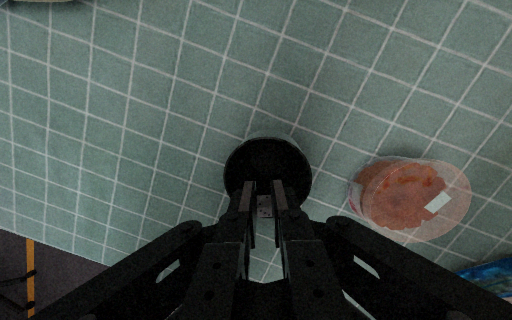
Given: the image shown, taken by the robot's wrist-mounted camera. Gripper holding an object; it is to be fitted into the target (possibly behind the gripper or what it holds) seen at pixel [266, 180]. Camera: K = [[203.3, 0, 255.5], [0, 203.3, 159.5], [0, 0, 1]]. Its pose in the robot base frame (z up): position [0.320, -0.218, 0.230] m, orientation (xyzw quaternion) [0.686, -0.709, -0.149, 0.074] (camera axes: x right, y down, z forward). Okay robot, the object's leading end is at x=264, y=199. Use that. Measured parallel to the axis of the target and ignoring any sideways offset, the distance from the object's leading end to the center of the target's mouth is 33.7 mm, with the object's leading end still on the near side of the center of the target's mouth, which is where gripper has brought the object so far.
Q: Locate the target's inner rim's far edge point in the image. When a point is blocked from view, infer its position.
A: x=262, y=216

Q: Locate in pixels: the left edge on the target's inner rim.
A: x=225, y=175

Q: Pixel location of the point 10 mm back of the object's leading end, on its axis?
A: x=264, y=211

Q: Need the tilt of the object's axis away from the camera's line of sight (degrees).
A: 51 degrees

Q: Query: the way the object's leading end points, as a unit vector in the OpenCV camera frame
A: [0.00, -0.64, 0.77]

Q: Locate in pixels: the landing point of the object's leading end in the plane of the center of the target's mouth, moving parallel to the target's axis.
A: x=266, y=180

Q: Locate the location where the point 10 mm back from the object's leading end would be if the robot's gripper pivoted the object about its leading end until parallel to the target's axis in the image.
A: x=263, y=207

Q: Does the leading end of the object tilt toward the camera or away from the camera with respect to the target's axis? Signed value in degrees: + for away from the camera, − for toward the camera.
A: -21

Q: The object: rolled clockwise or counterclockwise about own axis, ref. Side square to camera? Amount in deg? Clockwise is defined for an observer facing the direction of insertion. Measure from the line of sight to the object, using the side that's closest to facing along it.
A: counterclockwise, 5 degrees

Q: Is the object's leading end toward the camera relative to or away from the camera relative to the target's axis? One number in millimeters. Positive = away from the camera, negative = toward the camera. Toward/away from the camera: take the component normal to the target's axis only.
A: -0.2

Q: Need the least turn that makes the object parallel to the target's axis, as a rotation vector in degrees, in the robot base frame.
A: [-5, 22, 0]

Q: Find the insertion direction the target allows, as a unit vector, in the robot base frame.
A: [0.00, 0.00, -1.00]
